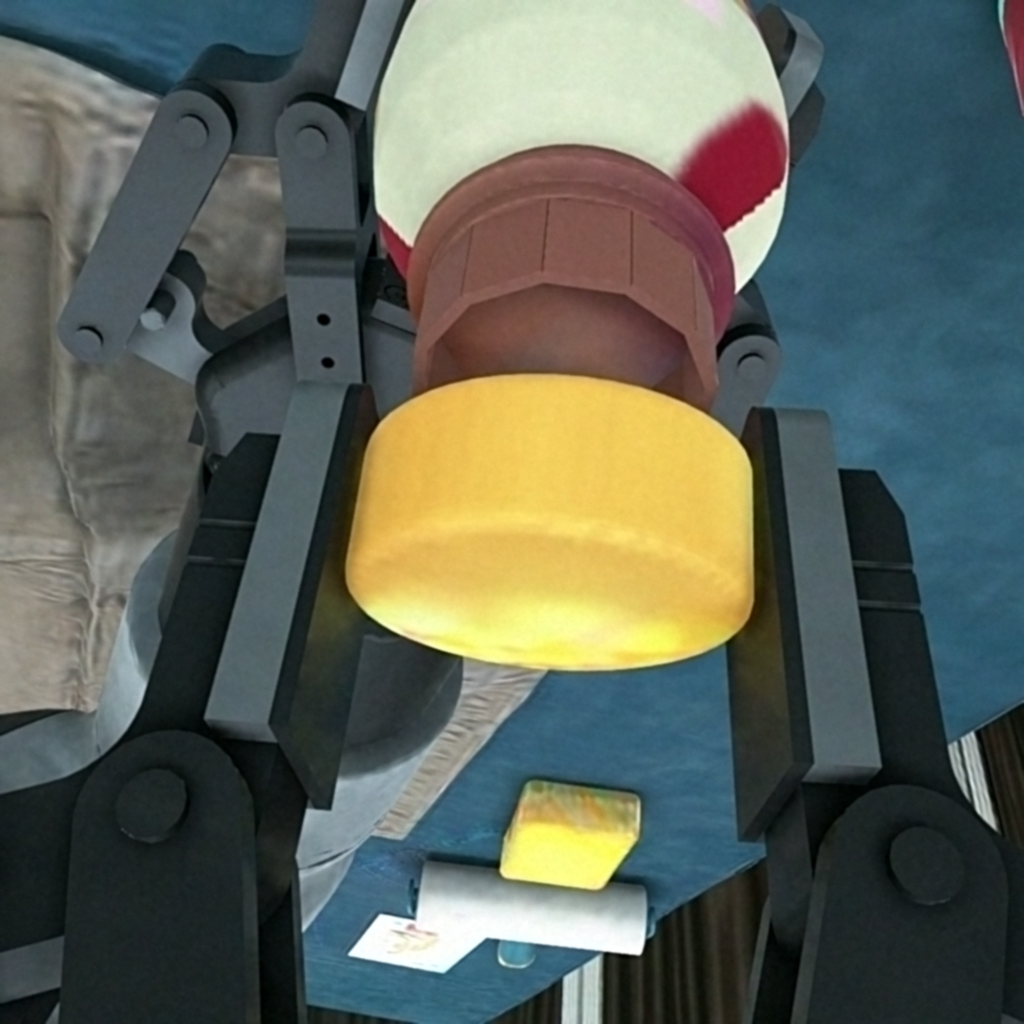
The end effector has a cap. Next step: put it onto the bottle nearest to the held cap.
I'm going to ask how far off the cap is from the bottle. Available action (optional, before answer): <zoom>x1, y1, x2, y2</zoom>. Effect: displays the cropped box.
<zoom>310, 150, 830, 670</zoom>
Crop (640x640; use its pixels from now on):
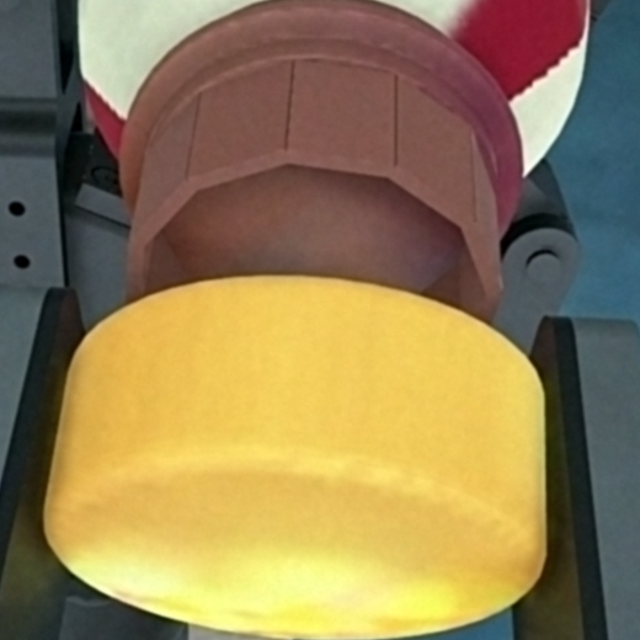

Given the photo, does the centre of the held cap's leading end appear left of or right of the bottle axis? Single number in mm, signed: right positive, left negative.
0.5

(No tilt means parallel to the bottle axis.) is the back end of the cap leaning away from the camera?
yes

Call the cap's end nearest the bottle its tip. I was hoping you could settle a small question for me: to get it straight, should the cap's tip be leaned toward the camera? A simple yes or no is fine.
No
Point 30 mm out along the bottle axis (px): x=284, y=597
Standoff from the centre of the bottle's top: 9.7 mm
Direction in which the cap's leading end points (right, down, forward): [0.08, -0.91, 0.42]

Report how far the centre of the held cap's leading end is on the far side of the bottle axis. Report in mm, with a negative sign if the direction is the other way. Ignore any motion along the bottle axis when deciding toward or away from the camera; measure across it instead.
-0.4
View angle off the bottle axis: 45°
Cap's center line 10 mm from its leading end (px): x=300, y=497
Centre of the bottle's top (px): x=308, y=306
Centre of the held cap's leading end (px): x=308, y=386
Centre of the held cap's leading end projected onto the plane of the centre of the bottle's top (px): x=314, y=303
